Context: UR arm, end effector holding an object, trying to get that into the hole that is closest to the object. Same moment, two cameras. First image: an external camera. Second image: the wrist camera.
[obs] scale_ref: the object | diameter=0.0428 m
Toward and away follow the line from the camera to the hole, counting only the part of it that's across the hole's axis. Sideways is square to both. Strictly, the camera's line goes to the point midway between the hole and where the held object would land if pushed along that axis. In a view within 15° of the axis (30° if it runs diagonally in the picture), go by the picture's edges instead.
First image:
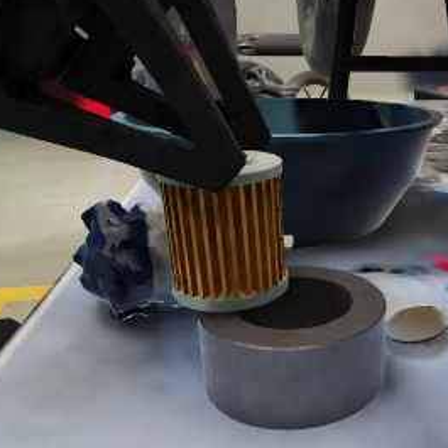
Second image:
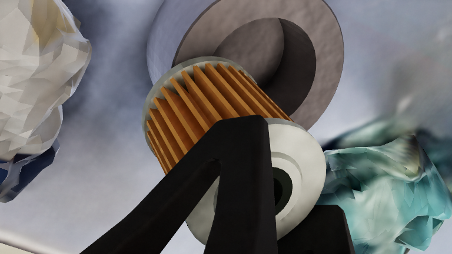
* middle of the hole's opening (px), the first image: (293, 300)
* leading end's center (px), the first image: (232, 285)
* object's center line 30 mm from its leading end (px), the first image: (224, 210)
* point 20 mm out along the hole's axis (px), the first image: (291, 249)
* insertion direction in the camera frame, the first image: [-0.01, 0.93, 0.37]
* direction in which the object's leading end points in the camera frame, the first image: [0.00, 0.93, 0.38]
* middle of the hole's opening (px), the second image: (262, 77)
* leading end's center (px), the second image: (201, 113)
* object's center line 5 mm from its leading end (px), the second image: (206, 120)
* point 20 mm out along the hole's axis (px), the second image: (288, 101)
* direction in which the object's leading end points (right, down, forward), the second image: [-0.37, -0.48, 0.80]
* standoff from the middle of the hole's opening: 2.1 mm
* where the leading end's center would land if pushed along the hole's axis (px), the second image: (199, 111)
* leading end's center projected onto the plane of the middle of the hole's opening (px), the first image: (232, 290)
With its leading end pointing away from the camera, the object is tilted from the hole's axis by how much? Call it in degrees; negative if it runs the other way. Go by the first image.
0
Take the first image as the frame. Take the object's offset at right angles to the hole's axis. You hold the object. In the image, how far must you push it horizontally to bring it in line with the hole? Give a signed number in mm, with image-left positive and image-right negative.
-22.4 mm
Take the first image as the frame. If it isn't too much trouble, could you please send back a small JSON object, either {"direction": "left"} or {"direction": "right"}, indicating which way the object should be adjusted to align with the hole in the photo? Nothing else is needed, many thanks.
{"direction": "right"}
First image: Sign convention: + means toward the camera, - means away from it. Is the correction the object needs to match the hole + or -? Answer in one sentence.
The correction is +.
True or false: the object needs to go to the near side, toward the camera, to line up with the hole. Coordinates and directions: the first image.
True
